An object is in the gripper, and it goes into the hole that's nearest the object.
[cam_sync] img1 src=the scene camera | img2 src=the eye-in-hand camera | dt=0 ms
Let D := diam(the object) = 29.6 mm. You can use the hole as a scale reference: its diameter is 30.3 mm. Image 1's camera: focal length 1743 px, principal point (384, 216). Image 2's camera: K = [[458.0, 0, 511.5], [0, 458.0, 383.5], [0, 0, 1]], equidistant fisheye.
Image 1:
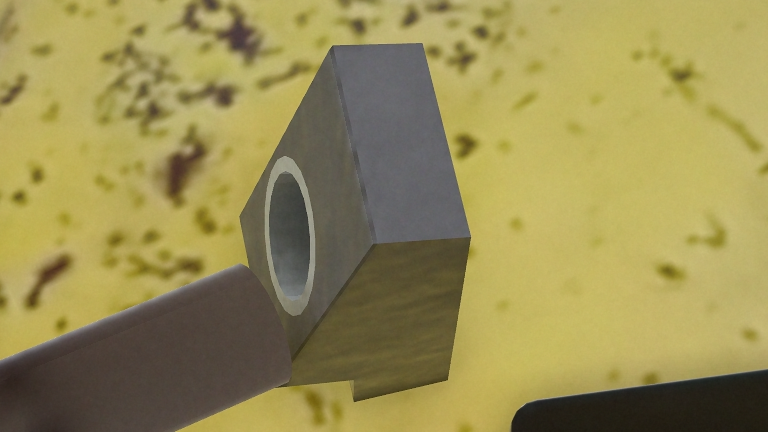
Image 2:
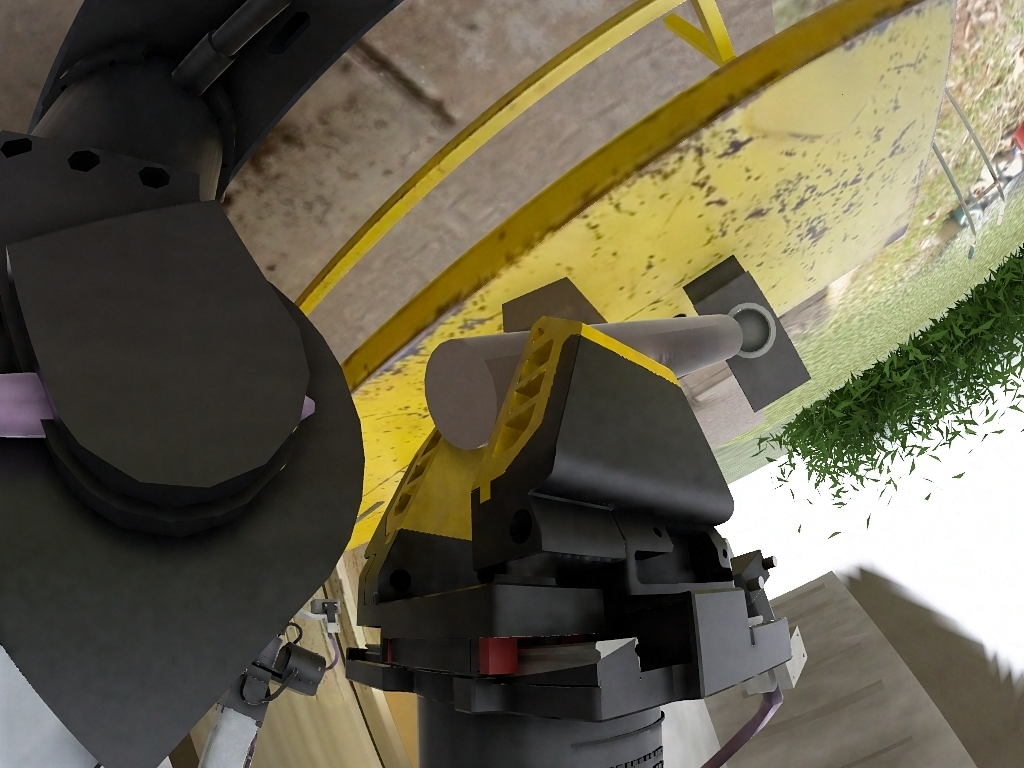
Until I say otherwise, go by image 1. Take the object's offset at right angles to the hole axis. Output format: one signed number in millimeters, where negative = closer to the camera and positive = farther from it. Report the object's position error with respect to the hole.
-1.3
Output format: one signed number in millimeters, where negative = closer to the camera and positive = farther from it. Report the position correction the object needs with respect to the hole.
1.3
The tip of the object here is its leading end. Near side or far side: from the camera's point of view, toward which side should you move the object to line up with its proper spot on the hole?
Far side
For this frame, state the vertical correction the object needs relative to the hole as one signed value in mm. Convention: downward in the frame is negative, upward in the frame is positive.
+19.8 mm
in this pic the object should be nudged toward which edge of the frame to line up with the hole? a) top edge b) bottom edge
a
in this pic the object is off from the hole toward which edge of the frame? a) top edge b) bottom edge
b
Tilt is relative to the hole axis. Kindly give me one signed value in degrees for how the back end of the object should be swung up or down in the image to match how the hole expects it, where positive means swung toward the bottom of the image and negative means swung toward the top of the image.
-17.2°
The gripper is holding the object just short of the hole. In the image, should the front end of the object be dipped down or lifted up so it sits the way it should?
down
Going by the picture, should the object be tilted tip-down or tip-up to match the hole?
tip-down
